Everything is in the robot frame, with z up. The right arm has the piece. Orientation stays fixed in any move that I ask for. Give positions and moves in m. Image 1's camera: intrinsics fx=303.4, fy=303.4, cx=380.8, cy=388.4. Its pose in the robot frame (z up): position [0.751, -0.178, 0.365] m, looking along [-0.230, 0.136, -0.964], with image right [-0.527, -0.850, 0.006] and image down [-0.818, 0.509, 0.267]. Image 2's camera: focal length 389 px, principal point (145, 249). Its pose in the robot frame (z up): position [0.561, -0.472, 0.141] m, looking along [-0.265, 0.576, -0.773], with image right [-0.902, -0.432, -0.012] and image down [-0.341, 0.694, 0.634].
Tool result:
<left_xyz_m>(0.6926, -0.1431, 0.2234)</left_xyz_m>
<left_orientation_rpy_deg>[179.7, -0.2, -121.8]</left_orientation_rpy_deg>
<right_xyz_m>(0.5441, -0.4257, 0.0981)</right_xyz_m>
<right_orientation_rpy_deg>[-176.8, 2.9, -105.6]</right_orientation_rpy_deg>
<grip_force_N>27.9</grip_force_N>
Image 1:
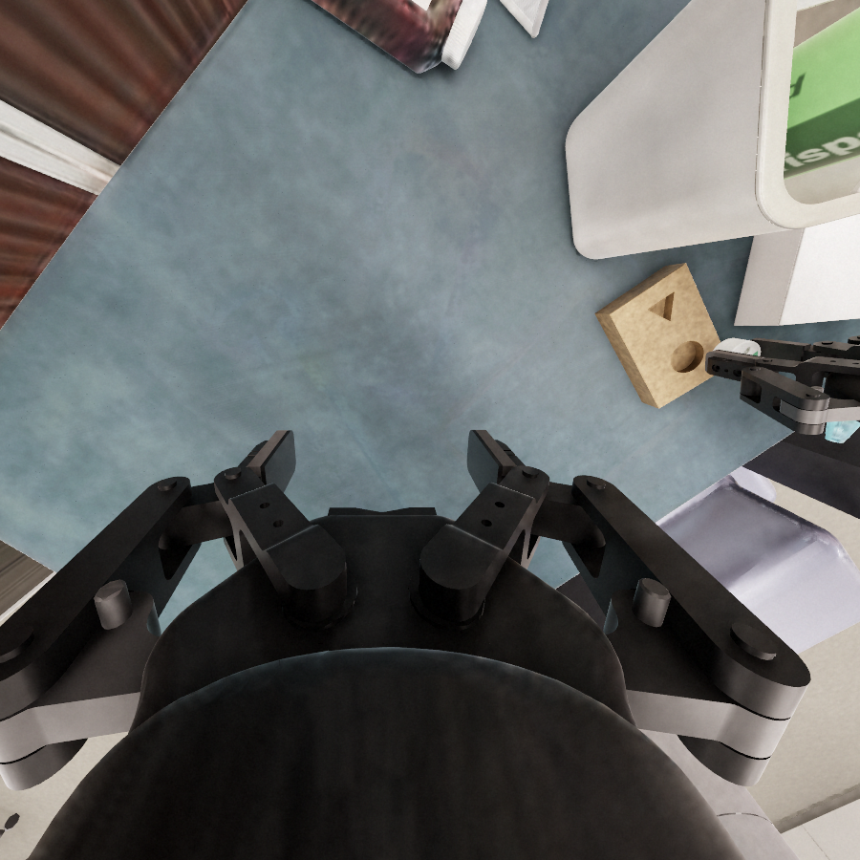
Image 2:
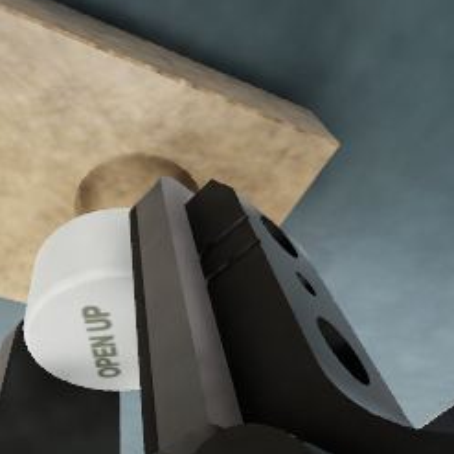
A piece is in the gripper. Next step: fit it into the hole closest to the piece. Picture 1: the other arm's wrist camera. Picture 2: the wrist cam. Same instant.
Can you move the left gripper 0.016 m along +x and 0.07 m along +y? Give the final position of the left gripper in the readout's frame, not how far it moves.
(0.7086, -0.0731, 0.2234)
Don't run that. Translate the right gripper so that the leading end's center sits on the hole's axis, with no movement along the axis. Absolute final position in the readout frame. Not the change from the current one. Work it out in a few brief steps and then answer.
Now at (0.5441, -0.4257, 0.0981)
Move by (-0.0052, 0.0059, 0.0000)
x: 0.5441 - 0.0052 = 0.5389
y: -0.4257 + 0.0059 = -0.4198
z: 0.0981 + 0.0000 = 0.0981
Final answer: (0.5389, -0.4198, 0.0981)
